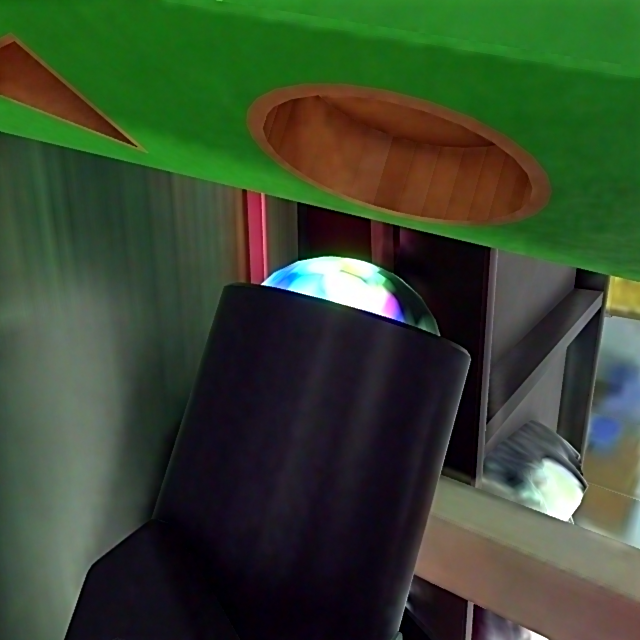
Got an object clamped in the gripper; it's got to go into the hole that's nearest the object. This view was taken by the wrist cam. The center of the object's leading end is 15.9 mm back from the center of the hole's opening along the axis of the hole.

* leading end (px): (362, 264)
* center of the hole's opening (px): (392, 169)
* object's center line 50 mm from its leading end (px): (281, 545)
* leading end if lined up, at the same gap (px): (365, 258)
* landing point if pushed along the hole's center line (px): (387, 180)
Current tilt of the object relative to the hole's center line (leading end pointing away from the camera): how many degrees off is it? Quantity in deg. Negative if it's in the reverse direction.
+1
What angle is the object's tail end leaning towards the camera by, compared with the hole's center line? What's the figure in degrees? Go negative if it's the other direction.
+1
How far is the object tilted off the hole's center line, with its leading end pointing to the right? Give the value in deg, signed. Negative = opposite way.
0
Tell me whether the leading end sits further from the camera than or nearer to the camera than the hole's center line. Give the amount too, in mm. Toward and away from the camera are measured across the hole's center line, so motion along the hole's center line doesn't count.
further, 5.7 mm
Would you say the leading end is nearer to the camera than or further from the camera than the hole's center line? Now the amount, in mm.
further, 5.7 mm
